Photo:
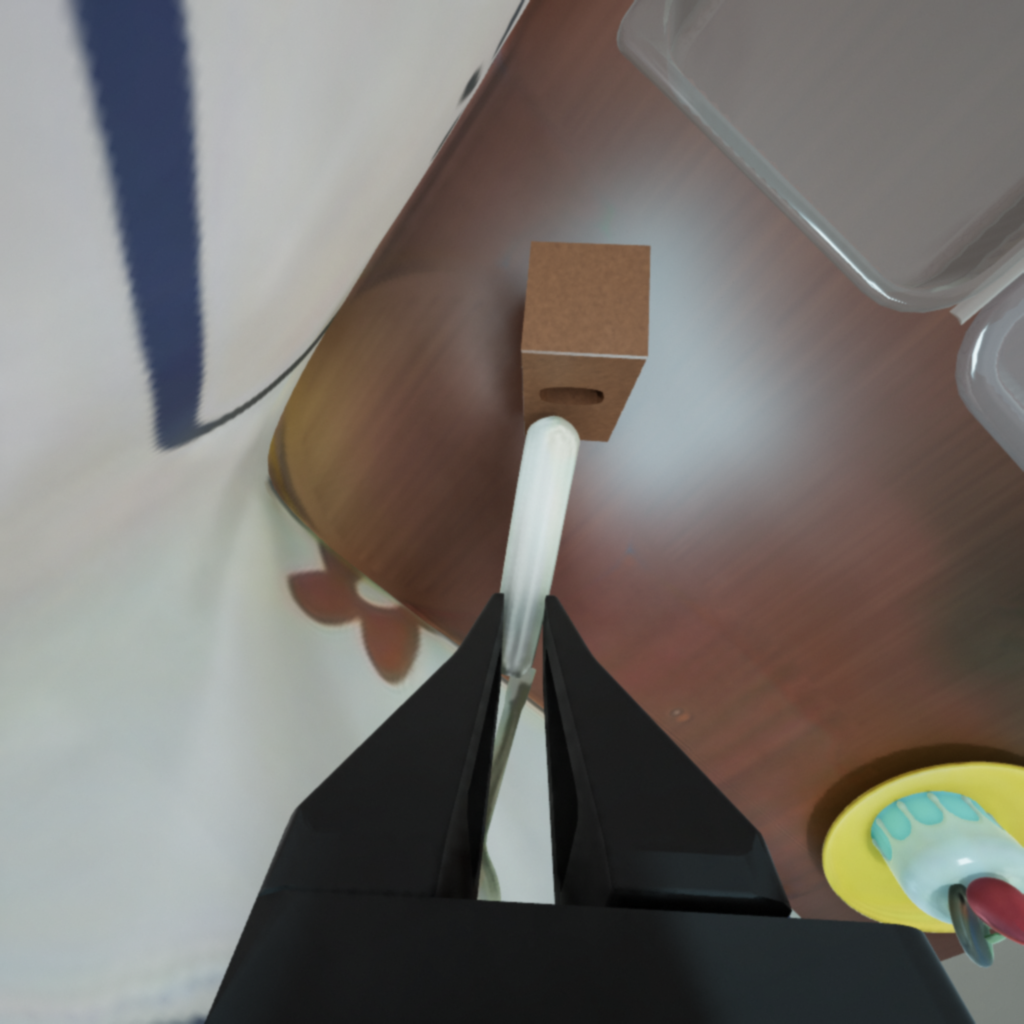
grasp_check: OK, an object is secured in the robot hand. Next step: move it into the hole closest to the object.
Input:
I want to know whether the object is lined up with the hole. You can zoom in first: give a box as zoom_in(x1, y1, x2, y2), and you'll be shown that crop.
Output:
zoom_in(460, 370, 700, 610)
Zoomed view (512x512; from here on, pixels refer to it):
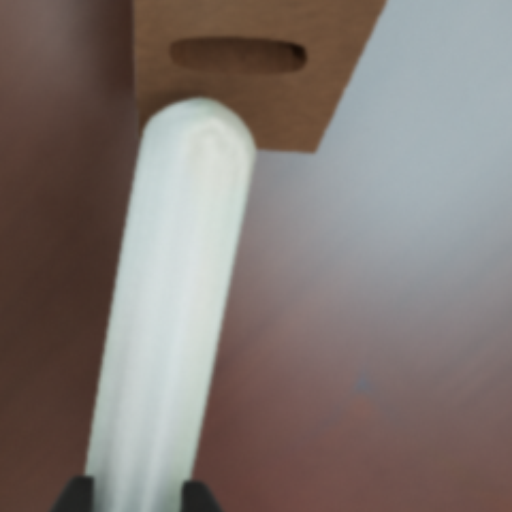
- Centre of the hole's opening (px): (237, 56)
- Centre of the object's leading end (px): (206, 103)
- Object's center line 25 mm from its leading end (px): (176, 257)
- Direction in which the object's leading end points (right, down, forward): [0.20, -0.96, 0.21]
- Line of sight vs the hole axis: 62 deg
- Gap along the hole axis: 6 mm
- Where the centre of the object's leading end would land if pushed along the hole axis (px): (209, 67)
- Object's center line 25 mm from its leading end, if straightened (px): (195, 260)
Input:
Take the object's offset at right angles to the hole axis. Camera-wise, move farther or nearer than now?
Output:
Nearer
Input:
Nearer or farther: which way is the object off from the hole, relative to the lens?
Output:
Farther
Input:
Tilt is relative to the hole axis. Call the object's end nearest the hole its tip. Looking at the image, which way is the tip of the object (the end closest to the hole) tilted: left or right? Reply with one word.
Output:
right
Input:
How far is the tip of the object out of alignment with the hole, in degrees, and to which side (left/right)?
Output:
6 degrees, right
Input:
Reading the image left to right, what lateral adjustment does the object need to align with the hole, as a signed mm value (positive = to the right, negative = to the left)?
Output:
+4 mm
